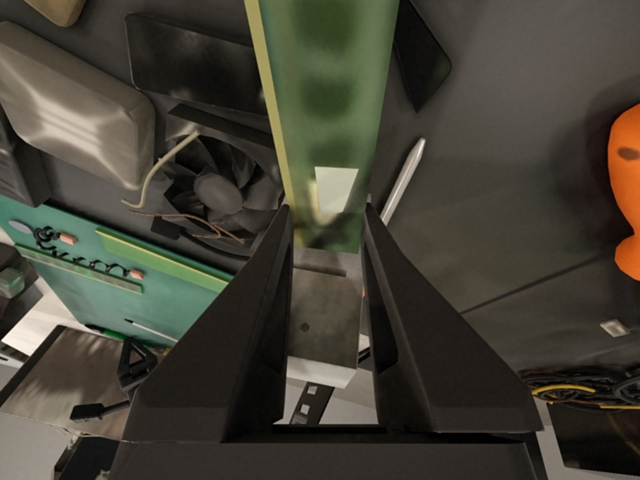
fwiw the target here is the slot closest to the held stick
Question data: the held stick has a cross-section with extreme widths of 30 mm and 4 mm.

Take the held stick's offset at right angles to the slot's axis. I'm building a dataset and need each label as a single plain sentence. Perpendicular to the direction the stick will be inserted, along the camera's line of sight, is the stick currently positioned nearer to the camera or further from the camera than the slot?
It is positioned further from the camera.

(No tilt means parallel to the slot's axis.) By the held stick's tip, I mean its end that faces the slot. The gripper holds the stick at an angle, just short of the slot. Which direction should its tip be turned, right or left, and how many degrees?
Left, 5 degrees

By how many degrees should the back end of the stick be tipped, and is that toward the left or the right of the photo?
5°, toward the right.

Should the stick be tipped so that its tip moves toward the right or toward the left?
Its tip should move toward the left.

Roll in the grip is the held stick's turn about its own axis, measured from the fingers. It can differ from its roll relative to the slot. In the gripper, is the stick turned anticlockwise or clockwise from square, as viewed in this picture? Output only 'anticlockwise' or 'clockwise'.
clockwise

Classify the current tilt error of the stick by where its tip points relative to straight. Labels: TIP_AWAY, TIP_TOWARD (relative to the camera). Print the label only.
TIP_AWAY

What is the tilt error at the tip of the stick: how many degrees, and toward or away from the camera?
6° away from the camera

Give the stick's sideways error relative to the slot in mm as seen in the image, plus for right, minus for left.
+3.7 mm

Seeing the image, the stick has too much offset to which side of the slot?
The right
